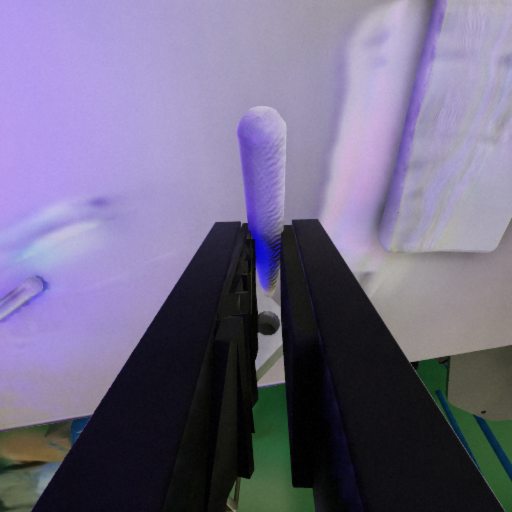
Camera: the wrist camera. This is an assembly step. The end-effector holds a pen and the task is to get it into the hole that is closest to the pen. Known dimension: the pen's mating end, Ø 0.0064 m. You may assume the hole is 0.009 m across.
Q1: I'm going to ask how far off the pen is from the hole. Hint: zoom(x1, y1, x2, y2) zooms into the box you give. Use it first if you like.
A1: zoom(190, 230, 340, 380)
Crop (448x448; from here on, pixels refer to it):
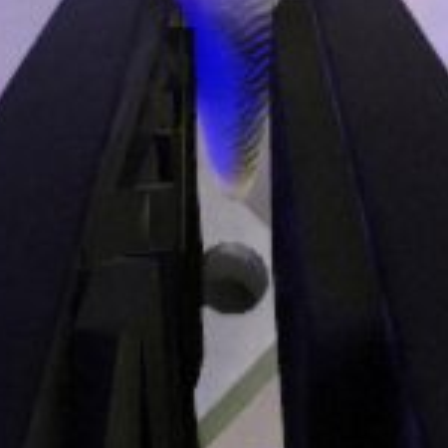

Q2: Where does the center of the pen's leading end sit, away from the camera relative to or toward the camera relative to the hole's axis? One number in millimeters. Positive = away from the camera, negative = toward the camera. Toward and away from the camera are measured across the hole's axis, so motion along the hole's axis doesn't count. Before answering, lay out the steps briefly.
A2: Leading end at (235, 189), hole at (231, 277)
Gap along the axis ≈ 16.6 mm
Pushed straight in, it lands at (228, 239)
Its miss has a component of 37.4 px away from the camera
Scale that way ≈ 7.93 px/mm
Offset = 37.4 / 7.93 = 4.7 mm
Answer: 4.7

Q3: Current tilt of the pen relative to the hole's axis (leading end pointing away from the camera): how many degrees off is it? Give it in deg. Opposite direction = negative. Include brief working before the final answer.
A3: If it were straight, the pen would be seen about 22° from end-on
It's seen about 26° from end-on
Its tail end leans 26 - 22 = 4° away from the camera, so its leading end points toward the camera
Answer: -4

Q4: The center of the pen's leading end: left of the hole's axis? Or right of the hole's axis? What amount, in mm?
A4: left, 1.2 mm

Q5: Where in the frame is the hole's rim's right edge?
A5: (268, 284)

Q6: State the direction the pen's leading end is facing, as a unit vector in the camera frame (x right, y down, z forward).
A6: [0.05, 0.54, 0.84]

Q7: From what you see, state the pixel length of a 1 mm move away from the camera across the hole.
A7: 8.1
